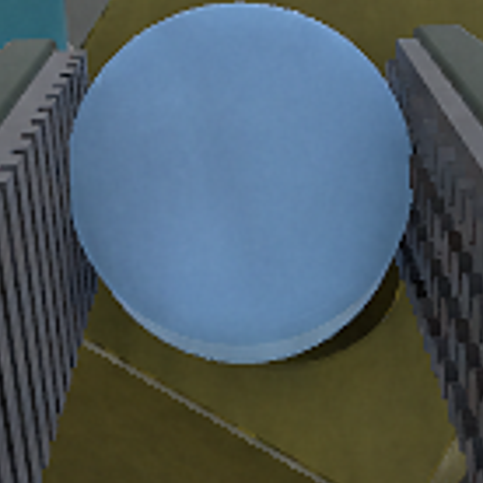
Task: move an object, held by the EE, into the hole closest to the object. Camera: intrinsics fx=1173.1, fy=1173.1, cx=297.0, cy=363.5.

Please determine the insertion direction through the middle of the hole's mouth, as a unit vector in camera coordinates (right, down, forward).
[-0.04, 0.10, 0.99]
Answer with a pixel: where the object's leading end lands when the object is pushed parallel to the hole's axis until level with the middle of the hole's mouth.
(245, 249)
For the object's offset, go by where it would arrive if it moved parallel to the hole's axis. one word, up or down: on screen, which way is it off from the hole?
down
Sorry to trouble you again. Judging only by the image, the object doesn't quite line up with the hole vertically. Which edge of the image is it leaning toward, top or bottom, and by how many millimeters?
Bottom, 2.2 mm
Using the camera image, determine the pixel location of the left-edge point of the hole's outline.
(149, 230)
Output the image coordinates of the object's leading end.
(244, 212)
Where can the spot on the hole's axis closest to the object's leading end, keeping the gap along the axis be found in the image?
(287, 191)
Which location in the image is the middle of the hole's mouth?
(283, 231)
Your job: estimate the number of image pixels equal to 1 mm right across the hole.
8.3
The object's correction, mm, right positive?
4.5 mm
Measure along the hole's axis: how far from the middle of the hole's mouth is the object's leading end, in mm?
Hard to tell when looking along the axis: about 11 to 26 mm. A look from the side would help.
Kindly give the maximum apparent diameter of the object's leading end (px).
304 px
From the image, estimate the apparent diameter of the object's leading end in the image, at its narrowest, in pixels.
298 px
